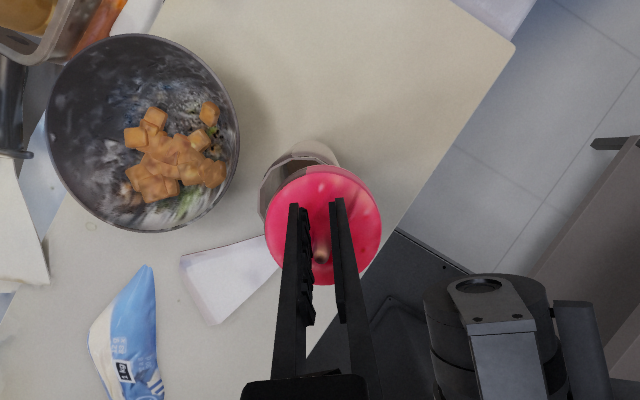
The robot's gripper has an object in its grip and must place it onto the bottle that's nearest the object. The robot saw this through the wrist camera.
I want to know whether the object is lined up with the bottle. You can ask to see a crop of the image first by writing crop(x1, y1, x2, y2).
crop(210, 110, 440, 340)
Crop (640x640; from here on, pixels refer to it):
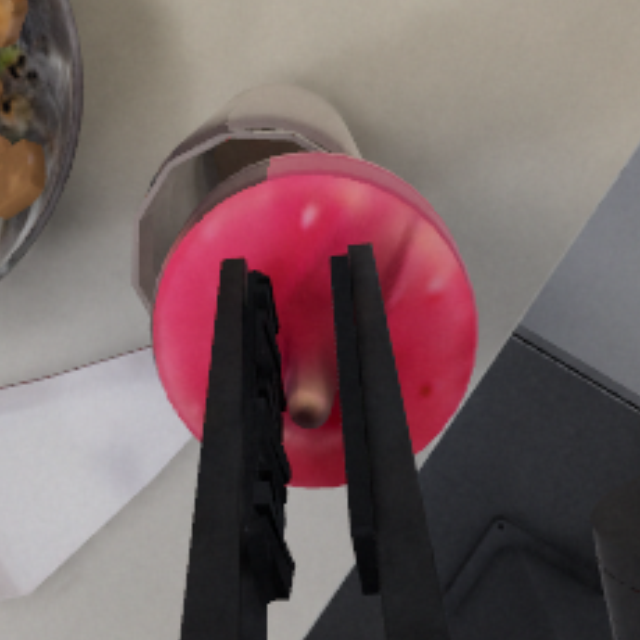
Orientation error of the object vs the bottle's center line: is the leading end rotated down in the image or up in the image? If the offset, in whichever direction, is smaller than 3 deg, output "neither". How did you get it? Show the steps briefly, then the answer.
Leading end at (314, 305)
50 mm back along its center line: (303, 379)
If it were straight, that would be at (312, 378)
The difference has a component of 1.6 px down in the image
At about 6.67 px/mm, that's 1.6 / 6.67 = 0.2 mm
Its rear end leans asin(0.2 / 50) = 0° that way
Final answer: neither
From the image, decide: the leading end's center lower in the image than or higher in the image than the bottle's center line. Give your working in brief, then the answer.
Leading end at (314, 305), bottle at (256, 257)
Gap along the axis ≈ 14.0 mm
Pushed straight on, it lands at (314, 291)
Its miss has a component of 33.5 px down in the image
Scale that way ≈ 4.57 px/mm
Offset = 33.5 / 4.57 = 7.3 mm
Final answer: Lower
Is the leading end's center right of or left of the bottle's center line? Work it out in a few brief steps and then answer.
Leading end at (314, 305), bottle at (256, 257)
Gap along the axis ≈ 14.0 mm
Pushed straight on, it lands at (314, 291)
Its miss has a component of 58.3 px right
Scale that way ≈ 4.64 px/mm
Offset = 58.3 / 4.64 = 12.6 mm
Final answer: Right
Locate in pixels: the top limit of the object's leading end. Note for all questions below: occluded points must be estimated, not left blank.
(314, 151)
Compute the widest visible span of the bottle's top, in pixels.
253 px
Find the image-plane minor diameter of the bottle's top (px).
246 px
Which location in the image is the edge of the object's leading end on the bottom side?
(314, 450)
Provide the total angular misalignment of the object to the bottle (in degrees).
2 deg
